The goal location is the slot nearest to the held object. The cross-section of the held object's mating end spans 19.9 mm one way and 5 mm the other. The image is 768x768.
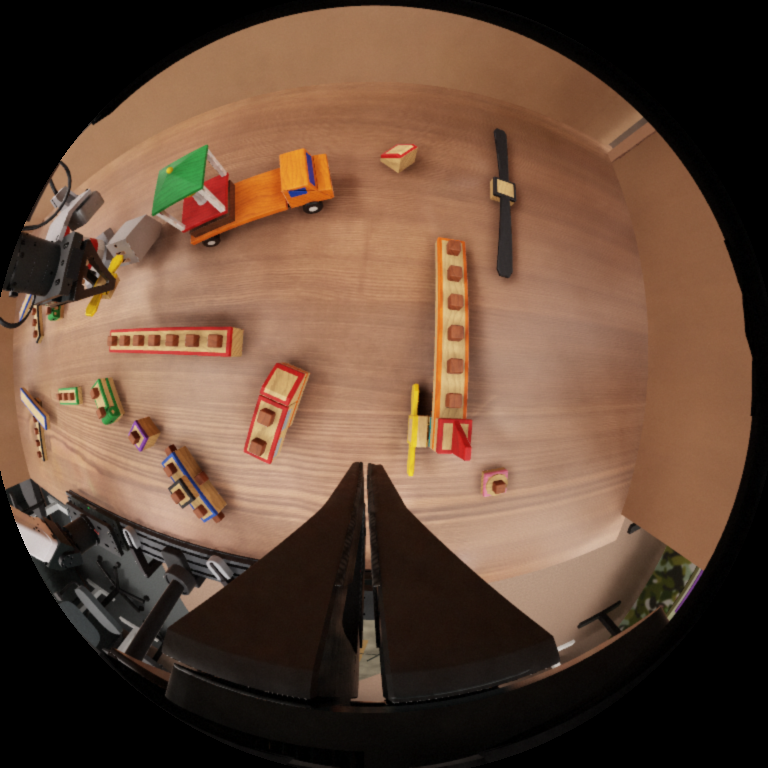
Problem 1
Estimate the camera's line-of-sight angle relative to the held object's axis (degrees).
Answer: 59°
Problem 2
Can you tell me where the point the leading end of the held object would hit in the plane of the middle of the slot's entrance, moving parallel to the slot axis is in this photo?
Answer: (121, 254)
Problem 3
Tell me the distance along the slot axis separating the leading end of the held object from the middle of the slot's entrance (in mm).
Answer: 3 mm
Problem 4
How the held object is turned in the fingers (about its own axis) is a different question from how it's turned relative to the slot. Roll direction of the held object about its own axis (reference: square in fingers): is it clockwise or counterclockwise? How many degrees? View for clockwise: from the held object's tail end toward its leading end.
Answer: Can't tell exactly from this view: probably between 31° clockwise and 1° counterclockwise. A closer look or another angle would help.
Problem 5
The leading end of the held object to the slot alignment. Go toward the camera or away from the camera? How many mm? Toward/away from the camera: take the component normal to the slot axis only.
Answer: Hard to tell from this view: somewhere between 2 mm toward and 10 mm away. I'd look again from closer, or from another side.
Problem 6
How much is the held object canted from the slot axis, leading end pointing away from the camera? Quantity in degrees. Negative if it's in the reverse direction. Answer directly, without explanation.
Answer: 0
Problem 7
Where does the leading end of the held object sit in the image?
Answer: (120, 255)
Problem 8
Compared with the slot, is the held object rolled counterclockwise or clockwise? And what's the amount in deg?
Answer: Unclear from this view: probably between 43° clockwise and 11° clockwise. I'd look again from closer, or from another side.
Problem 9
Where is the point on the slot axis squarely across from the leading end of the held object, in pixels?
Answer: (119, 254)
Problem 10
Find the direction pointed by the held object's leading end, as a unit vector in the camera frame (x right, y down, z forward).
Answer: [0.02, -0.94, 0.34]
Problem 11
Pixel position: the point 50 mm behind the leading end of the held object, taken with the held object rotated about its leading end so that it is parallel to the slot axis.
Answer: (101, 283)
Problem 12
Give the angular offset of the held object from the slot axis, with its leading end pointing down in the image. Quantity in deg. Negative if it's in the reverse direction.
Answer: -4
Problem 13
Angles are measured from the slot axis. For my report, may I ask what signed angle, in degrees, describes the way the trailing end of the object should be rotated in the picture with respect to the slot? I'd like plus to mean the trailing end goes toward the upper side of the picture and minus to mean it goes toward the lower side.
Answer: +4°
